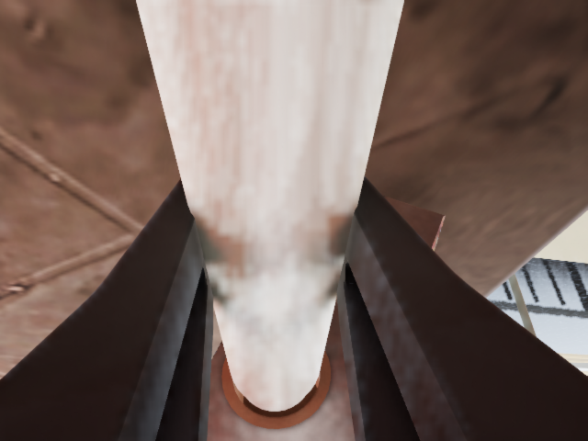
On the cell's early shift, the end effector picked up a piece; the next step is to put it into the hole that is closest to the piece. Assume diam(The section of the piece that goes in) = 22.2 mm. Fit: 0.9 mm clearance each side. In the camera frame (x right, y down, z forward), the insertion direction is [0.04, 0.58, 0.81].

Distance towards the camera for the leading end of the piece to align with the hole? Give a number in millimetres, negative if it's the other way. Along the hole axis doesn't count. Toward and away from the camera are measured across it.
-4
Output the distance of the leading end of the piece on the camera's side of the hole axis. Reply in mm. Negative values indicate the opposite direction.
+4
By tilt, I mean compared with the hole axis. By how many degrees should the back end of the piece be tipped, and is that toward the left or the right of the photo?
3°, toward the left.
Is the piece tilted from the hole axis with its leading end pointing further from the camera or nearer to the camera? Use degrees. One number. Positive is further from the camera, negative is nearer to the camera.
+3
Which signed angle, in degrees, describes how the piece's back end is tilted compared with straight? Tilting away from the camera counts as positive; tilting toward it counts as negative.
-3°
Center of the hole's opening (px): (276, 372)
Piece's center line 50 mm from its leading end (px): (274, 289)
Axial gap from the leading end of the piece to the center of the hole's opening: 8 mm
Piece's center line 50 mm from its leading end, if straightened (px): (257, 278)
